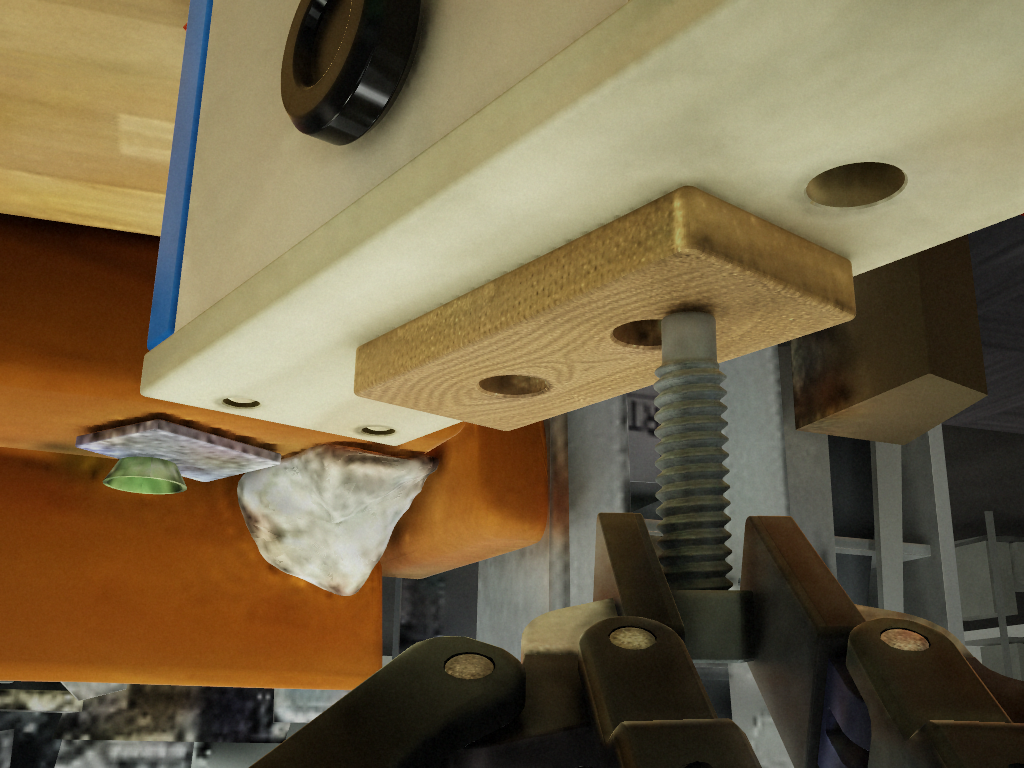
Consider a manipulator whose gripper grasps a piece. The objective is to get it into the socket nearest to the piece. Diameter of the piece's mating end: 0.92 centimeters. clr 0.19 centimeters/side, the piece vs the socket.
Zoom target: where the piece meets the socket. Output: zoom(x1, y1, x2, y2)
zoom(520, 200, 880, 560)
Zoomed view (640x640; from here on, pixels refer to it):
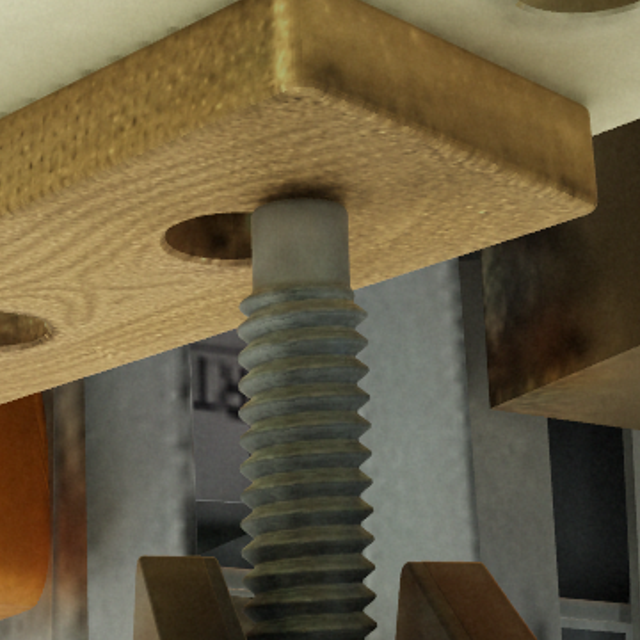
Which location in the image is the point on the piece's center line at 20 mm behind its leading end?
(304, 433)
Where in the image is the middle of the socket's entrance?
(235, 239)
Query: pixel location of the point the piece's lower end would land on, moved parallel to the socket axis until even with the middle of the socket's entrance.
(298, 200)
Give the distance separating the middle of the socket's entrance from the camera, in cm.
18.1 cm
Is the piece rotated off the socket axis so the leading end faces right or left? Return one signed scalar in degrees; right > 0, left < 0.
1
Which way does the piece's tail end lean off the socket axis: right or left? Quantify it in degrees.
1° left
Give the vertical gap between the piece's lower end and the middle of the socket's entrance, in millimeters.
0.7
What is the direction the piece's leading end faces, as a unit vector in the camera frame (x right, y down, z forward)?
[0.01, -0.98, 0.19]
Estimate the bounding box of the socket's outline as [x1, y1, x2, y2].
[164, 213, 307, 264]
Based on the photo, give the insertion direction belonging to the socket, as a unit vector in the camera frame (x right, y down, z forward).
[0.01, -0.95, 0.31]
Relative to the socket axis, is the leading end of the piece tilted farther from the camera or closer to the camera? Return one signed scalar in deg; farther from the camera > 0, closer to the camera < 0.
-7
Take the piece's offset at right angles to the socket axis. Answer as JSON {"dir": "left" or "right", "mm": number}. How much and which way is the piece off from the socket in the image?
{"dir": "right", "mm": 5.8}
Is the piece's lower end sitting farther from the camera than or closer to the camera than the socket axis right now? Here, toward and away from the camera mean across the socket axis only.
Closer
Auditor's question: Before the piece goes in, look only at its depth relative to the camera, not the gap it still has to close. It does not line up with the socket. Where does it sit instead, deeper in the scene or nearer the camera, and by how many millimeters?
Nearer the camera, 9.1 mm
